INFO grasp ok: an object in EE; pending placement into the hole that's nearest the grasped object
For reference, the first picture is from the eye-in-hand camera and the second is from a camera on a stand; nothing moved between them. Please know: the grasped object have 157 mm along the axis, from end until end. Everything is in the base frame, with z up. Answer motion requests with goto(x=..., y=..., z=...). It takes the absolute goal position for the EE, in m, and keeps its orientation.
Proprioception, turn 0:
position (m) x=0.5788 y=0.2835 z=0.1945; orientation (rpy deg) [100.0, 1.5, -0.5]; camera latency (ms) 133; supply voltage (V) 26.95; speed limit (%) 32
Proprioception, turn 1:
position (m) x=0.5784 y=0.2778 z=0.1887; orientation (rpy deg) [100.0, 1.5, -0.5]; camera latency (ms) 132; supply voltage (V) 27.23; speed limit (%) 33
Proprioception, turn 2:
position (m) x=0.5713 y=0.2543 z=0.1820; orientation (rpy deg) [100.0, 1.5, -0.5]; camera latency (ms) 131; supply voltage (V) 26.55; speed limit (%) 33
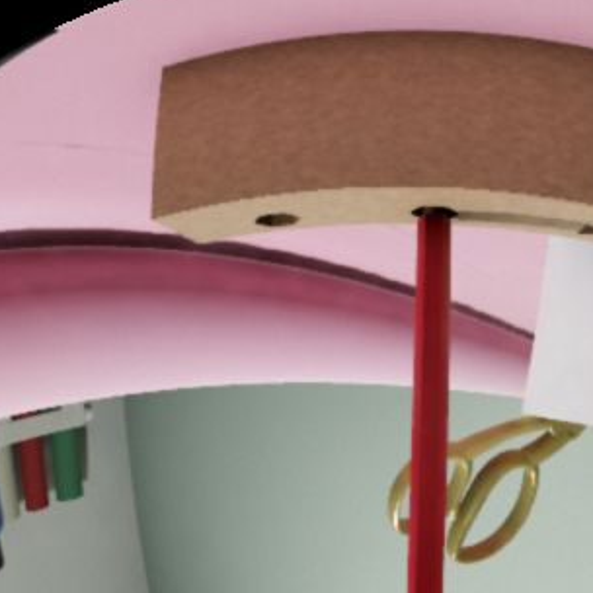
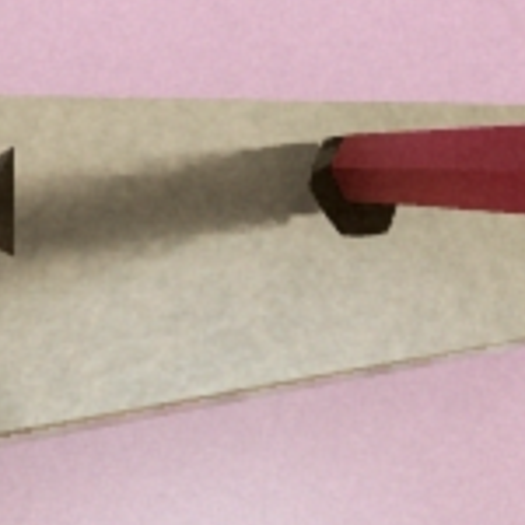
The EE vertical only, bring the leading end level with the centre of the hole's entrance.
goto(x=0.5713, y=0.2543, z=0.1802)

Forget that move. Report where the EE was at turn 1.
x=0.5784 y=0.2778 z=0.1887

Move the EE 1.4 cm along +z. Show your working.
Now at x=0.5713 y=0.2543 z=0.1820
Move by x=0.0000 y=0.0000 z=0.0140
x: 0.5713 + 0.0000 = 0.5713
y: 0.2543 + 0.0000 = 0.2543
z: 0.1820 + 0.0140 = 0.1960
So: goto(x=0.5713, y=0.2543, z=0.1960)
